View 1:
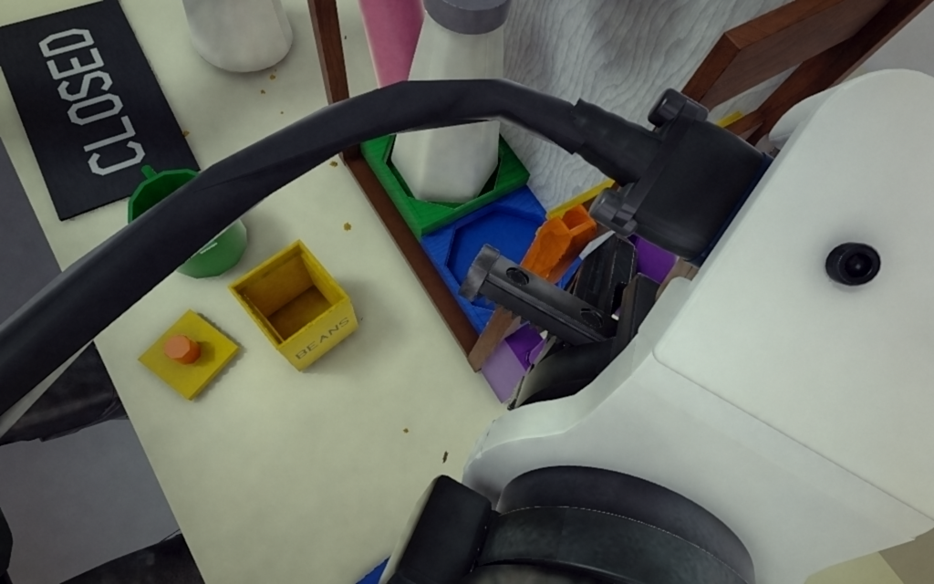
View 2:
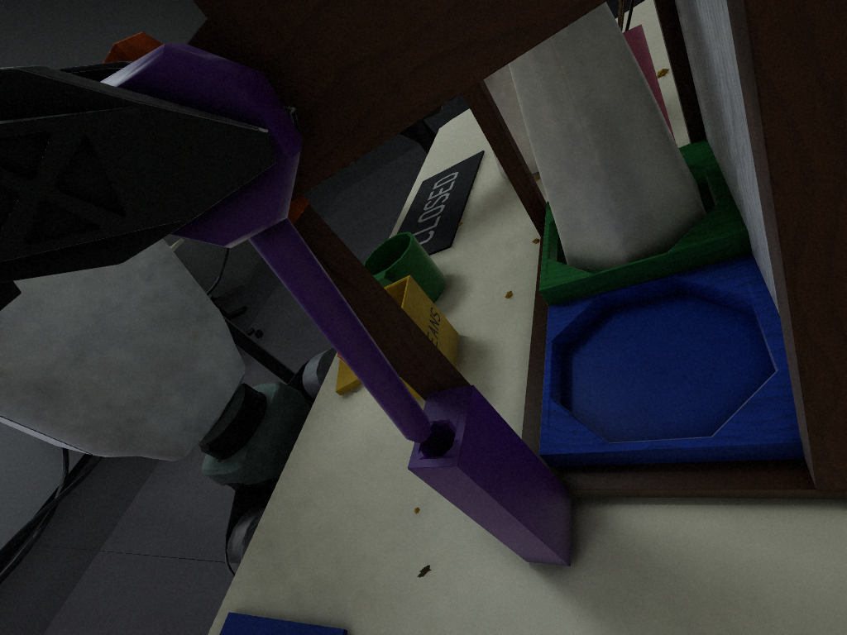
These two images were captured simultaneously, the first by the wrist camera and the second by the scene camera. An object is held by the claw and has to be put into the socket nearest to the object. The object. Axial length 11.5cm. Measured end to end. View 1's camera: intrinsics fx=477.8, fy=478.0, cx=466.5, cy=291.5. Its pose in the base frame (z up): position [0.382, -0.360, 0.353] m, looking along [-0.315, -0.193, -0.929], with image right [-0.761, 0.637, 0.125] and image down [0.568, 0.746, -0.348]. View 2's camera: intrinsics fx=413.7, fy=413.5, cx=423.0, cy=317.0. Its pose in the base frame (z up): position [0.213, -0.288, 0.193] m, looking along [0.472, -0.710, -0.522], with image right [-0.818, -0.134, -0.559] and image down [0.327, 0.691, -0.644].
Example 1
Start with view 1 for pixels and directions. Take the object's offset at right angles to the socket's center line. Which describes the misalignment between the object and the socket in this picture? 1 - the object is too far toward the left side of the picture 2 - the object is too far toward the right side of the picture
1
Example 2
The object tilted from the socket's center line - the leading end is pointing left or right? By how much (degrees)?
Left, 6°
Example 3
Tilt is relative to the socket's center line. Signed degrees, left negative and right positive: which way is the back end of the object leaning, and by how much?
+6°
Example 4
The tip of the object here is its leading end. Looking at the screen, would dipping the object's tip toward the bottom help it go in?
No
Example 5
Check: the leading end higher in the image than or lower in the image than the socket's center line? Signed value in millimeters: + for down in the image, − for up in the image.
+2
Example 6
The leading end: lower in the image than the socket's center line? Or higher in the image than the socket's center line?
Lower
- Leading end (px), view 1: [535, 360]
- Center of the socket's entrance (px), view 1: [537, 358]
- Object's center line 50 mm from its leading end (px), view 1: [573, 324]
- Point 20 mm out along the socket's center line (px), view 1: [547, 350]
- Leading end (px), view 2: [421, 433]
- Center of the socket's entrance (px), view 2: [437, 438]
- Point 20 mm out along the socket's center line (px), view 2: [402, 406]
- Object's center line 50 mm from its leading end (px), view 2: [342, 328]
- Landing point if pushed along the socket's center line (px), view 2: [429, 440]
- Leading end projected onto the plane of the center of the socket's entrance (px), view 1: [532, 362]
